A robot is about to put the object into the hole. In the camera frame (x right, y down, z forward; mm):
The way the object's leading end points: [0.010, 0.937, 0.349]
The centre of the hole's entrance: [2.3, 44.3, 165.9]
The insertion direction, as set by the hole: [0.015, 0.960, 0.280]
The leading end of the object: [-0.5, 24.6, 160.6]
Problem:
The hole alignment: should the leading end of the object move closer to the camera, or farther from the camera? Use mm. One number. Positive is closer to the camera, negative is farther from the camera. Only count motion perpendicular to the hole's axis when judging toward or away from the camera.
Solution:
+0.5
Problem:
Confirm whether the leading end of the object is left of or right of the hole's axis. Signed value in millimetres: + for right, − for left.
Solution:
-2.5
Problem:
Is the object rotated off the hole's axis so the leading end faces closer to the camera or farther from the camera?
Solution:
farther
